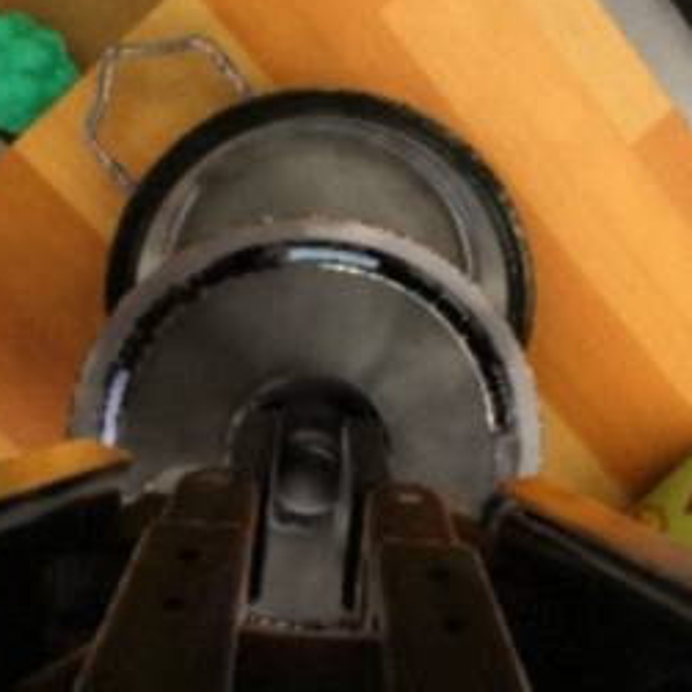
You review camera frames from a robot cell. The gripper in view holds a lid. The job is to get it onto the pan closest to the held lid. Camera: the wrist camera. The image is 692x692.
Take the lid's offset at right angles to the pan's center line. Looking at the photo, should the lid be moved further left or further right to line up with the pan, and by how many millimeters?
Further right, 4.3 mm
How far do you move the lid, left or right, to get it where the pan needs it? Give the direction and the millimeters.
4.3 mm right
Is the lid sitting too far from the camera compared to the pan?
Yes
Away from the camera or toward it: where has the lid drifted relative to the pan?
Away from it
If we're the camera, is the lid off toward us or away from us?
away from us
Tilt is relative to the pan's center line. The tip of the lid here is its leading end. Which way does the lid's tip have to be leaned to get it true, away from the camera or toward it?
Toward
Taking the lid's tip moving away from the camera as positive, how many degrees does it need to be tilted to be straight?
-7°
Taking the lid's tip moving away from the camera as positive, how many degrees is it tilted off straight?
7°
